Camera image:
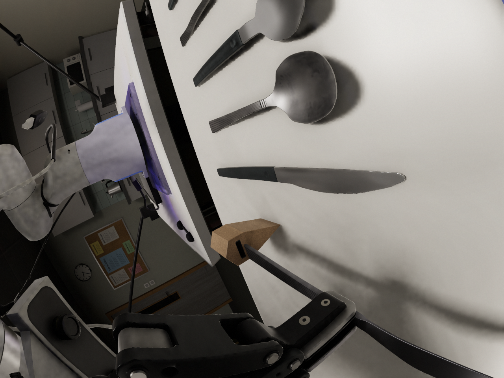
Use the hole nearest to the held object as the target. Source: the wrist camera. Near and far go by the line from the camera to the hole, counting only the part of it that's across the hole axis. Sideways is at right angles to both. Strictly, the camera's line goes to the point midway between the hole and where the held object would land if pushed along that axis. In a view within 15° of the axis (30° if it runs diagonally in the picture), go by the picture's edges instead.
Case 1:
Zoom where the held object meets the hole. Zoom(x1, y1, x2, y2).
zoom(220, 200, 320, 300)
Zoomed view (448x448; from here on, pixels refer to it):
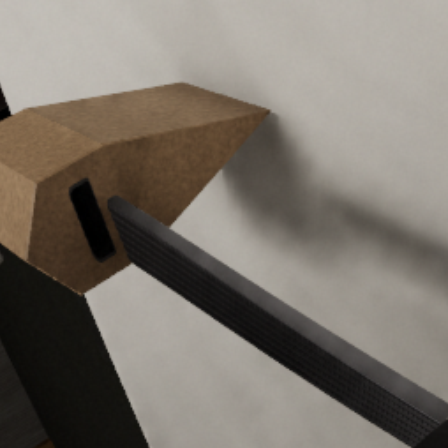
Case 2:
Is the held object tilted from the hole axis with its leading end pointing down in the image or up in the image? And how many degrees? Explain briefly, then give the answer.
Leading end at (120, 227)
50 mm back along its center line: (280, 333)
If it were straight, that would be at (286, 317)
The difference has a component of 16.8 px down in the image
At about 6.36 px/mm, that's 16.8 / 6.36 = 2.6 mm
Its back end leans asin(2.6 / 50) = 3° that way, so its leading end points up in the image
So: Up, 3°
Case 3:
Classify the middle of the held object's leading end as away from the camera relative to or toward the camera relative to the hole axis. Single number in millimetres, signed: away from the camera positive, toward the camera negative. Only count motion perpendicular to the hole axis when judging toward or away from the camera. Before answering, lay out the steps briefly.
Leading end at (120, 227), hole at (92, 221)
Gap along the axis ≈ 3.9 mm
Pushed straight in, it lands at (110, 221)
Its miss has a component of 15.3 px away from the camera
Scale that way ≈ 4.2 px/mm
Offset = 15.3 / 4.2 = 3.6 mm
So: +3.6
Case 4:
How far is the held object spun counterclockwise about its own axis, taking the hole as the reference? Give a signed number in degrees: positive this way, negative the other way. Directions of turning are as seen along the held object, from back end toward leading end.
+2
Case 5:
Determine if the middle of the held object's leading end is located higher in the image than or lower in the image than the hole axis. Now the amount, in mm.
Higher, 1.8 mm
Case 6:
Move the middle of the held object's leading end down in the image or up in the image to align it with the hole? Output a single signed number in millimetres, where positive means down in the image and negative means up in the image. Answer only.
+1.8
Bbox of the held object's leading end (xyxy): [103, 194, 137, 258]
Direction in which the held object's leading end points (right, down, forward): [-0.51, -0.13, 0.85]
